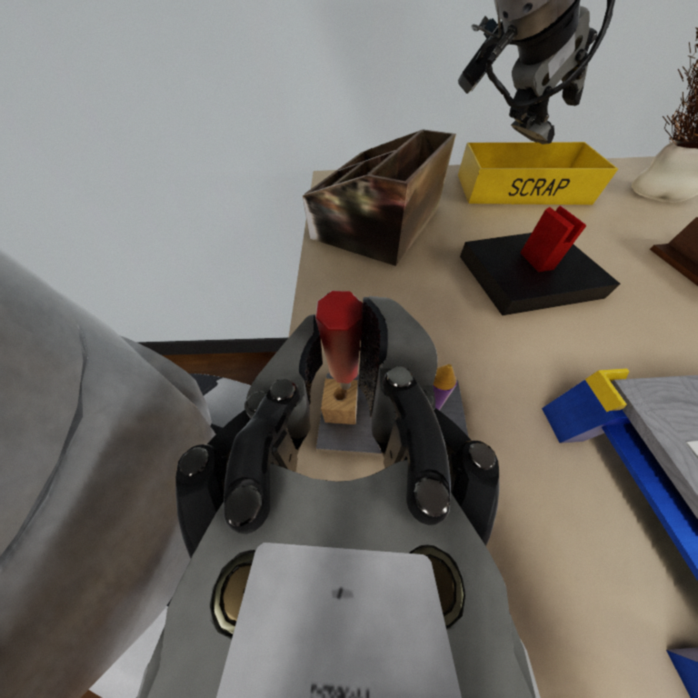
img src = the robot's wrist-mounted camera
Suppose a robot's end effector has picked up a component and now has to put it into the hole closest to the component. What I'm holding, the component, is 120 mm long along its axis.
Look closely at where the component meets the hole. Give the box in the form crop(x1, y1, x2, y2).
crop(300, 360, 400, 460)
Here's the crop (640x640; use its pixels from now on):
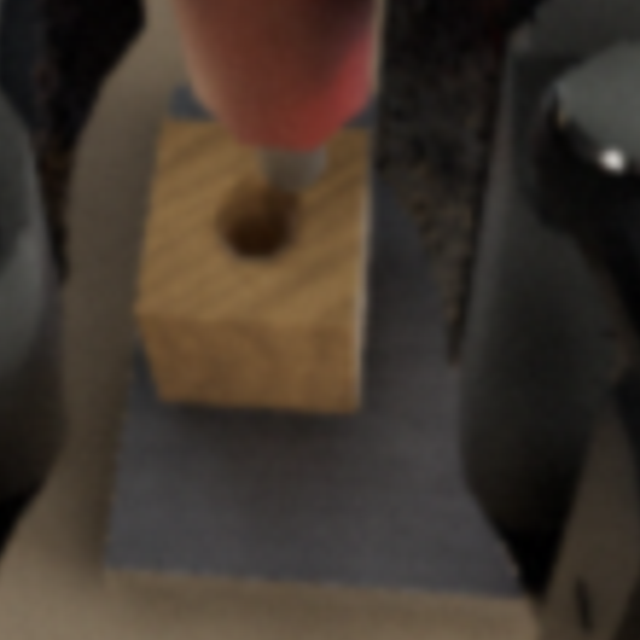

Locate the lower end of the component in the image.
(291, 160)

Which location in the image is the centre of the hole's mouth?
(255, 218)

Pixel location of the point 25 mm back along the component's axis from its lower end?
(286, 106)

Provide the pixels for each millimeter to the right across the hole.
7.2

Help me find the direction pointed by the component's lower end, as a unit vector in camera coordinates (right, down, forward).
[0.01, 0.37, 0.93]

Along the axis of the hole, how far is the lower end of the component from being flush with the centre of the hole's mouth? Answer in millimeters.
22.2 mm

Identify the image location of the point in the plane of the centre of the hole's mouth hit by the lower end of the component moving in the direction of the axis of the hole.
(297, 234)

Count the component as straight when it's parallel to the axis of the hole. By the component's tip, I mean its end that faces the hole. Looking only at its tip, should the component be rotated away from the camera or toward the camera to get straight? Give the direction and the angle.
Toward the camera, 13°

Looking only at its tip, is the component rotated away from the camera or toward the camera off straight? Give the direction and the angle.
Away from the camera, 13°

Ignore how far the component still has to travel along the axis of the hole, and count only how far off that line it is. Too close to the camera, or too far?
Too close.

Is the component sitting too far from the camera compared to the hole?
No
